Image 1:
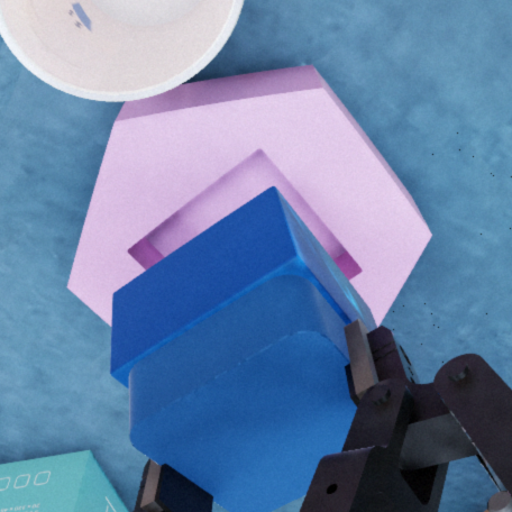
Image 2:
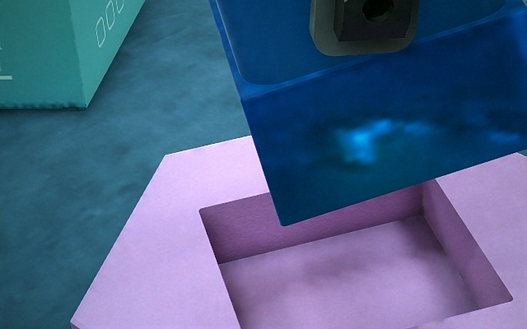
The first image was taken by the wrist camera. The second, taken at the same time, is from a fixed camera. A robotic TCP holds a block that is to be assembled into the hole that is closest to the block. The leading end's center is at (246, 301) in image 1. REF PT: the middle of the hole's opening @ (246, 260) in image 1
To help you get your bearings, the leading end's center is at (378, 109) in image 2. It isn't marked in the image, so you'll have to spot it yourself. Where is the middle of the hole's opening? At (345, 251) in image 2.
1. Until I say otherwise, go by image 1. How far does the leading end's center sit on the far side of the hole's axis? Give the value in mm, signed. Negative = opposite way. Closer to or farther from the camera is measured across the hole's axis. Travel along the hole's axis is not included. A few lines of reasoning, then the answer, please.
Image 1: leading end at (246, 301), hole at (246, 260)
Image 2: leading end at (378, 109), hole at (345, 251)
Let g be the gap along the axis, d the offset away from image 1's camera, and s the offset to the right in image 1
s ≈ -0.3 mm
In image 1 it looks 14.3 mm out along the axis: 0.5 g + 0.87 d = 14.3
In image 2 it looks 35.5 mm out along the axis: 0.77 g + 0.25 d - 0.59 s = 35.5
Solving: g = 49.8 mm, d = -12.2 mm
Answer: -12.2
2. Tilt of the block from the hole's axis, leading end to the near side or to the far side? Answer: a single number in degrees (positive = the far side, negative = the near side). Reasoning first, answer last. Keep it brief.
If it were straight, the block would be seen about 33° from end-on
It's seen about 40° from end-on
Its tail end leans 40 - 33 = 7° to the far side, so its leading end points to the near side
Answer: -7
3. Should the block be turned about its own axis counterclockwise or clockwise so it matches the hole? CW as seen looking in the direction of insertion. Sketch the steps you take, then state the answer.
Across its leading end, its midline runs from (172, 348) to (327, 252)
Matched to the hole, that would run from (176, 351) to (323, 248)
So it's rolled about 4° clockwise
Answer: Counterclockwise
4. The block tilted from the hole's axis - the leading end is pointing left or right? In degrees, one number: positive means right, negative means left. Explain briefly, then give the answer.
Leading end at (246, 301)
50 mm back along its center line: (268, 411)
If it were straight, that would be at (249, 399)
The difference has a component of 19.4 px right
At about 3.49 px/mm, that's 19.4 / 3.49 = 5.6 mm
Its tail end leans asin(5.6 / 50) = 6° that way, so its leading end points left
Answer: -6
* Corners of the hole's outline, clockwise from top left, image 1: (126, 251), (260, 147), (363, 271), (234, 355)
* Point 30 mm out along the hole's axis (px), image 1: (247, 299)
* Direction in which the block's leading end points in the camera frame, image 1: [-0.13, -0.67, 0.73]
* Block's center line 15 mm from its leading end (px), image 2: (367, 61)
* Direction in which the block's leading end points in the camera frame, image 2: [0.24, 0.75, 0.61]
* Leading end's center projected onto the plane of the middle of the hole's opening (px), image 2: (387, 258)
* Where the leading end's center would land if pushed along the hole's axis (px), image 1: (244, 234)
